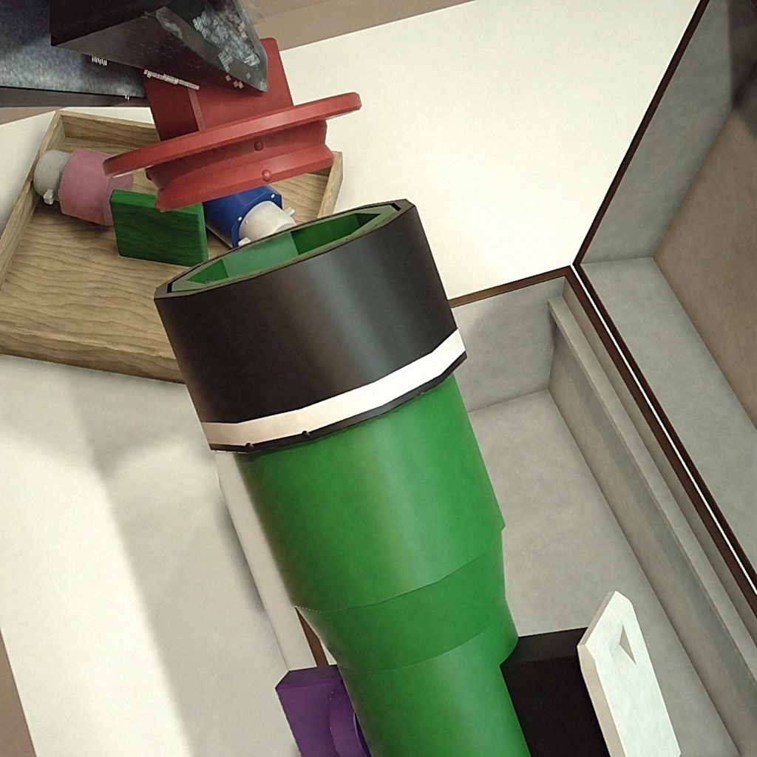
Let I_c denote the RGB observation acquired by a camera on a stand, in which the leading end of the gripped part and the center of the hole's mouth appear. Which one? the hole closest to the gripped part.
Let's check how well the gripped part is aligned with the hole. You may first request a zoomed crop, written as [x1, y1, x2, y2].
[120, 50, 470, 400]
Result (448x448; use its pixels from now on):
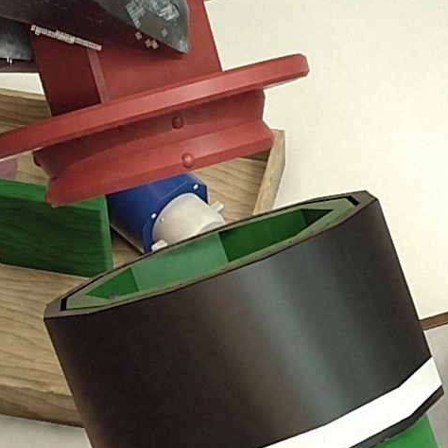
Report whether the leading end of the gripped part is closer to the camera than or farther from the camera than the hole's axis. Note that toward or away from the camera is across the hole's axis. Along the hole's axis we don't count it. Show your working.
Leading end at (163, 177), hole at (209, 251)
Gap along the axis ≈ 14.4 mm
Pushed straight in, it lands at (192, 256)
Its miss has a component of 1.6 px farther from the camera
Scale that way ≈ 0.73 px/mm
Offset = 1.6 / 0.73 = 2.2 mm
Answer: farther
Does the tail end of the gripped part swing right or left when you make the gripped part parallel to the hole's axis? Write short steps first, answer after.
Leading end at (163, 177)
20 mm back along its center line: (131, 62)
If it were straight, that would be at (123, 65)
The difference has a component of 8.8 px right
At about 5.9 px/mm, that's 8.8 / 5.9 = 1.5 mm
Its tail end leans asin(1.5 / 20) = 4° that way, so its leading end points left
Answer: left
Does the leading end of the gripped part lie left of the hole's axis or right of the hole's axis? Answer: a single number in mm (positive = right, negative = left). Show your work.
Leading end at (163, 177), hole at (209, 251)
Gap along the axis ≈ 14.4 mm
Pushed straight in, it lands at (192, 256)
Its miss has a component of 17.4 px left
Scale that way ≈ 5.8 px/mm
Offset = 17.4 / 5.8 = 3.0 mm
Answer: -3.0
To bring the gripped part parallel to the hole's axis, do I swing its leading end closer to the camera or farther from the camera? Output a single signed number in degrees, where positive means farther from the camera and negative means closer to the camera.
4
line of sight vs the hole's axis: 83 degrees
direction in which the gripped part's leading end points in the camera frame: [0.26, 0.95, 0.14]
